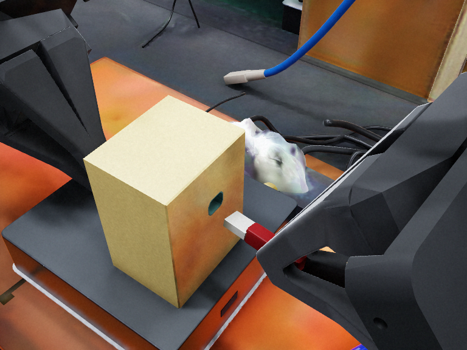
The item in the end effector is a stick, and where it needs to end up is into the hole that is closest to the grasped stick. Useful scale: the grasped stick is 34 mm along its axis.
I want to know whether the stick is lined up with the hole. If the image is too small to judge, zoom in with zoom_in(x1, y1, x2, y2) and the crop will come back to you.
zoom_in(180, 180, 290, 290)
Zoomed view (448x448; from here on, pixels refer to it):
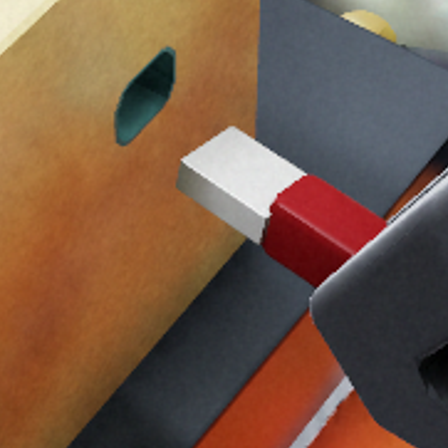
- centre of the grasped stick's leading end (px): (203, 155)
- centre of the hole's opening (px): (145, 96)
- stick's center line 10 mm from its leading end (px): (284, 210)
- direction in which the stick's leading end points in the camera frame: [-0.76, -0.47, 0.45]
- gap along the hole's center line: 6.9 mm
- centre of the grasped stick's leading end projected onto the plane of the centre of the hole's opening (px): (144, 124)

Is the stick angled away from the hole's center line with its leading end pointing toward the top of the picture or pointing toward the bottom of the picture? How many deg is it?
5 degrees up

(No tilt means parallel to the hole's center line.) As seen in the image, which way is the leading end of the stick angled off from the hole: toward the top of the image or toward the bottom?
top

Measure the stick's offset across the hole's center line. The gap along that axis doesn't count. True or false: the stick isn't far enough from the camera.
False

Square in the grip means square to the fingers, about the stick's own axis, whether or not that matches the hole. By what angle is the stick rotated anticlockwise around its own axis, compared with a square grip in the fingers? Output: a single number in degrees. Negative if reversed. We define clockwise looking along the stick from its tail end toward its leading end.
-11

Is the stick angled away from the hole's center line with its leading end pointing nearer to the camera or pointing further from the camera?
further
